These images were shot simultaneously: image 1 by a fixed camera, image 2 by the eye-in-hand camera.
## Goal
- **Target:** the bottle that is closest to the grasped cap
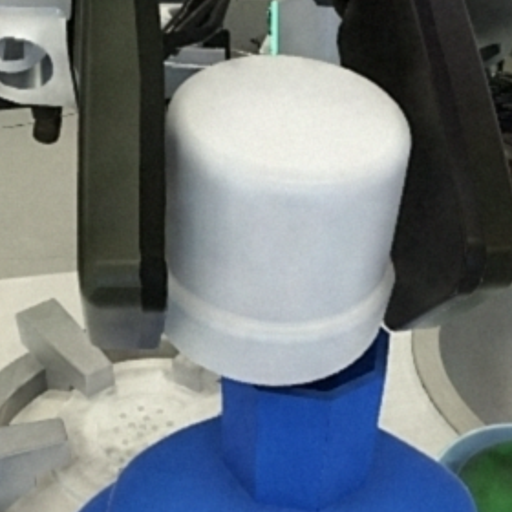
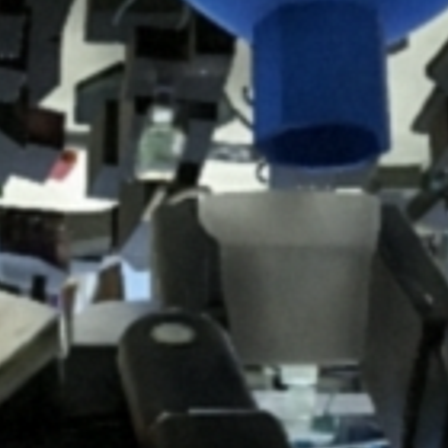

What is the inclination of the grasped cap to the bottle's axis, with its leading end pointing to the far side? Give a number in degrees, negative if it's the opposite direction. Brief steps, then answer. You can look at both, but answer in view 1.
If it were straight, the grasped cap would be seen about 56° from end-on
It's seen about 44° from end-on
Its tail end leans 56 - 44 = 12° to the near side, so its leading end points to the far side
=> +12
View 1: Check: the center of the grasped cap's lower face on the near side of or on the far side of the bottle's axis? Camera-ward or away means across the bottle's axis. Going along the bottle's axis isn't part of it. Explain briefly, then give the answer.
View 1: leading end at (267, 290), bottle at (307, 342)
View 2: leading end at (288, 198), bottle at (323, 147)
Let g be the gap along the axis, d the offset away from view 1's camera, and s the offset to the right in view 1
s ≈ -4.8 mm
In view 1 it looks 5.2 mm out along the axis: 0.79 g + 0.61 d + 0.02 s = 5.2
In view 2 it looks 7.1 mm out along the axis: 0.93 g - 0.34 d + 0.16 s = 7.1
Solving: g = 7.9 mm, d = -1.5 mm
=> near side
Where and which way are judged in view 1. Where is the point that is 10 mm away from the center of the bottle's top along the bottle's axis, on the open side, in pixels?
(312, 268)
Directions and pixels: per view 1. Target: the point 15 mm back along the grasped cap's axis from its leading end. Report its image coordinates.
(282, 180)
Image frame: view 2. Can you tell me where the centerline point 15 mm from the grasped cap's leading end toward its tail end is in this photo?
(287, 306)
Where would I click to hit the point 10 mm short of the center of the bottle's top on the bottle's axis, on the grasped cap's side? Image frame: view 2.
(324, 213)
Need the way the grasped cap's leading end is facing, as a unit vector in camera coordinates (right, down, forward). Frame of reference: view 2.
[0.03, -0.98, 0.20]
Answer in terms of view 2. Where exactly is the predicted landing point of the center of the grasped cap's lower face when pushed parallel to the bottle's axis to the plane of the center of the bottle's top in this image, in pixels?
(288, 146)
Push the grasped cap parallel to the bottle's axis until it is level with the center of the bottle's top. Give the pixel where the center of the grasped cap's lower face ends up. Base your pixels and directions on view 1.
(265, 348)
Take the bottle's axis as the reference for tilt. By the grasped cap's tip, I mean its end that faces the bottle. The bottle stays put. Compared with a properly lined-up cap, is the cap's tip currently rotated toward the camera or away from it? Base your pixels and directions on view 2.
The tip is rotated 14° toward the camera.
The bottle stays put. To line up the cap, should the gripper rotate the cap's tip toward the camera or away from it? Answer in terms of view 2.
Rotate the tip 14° away from the camera.
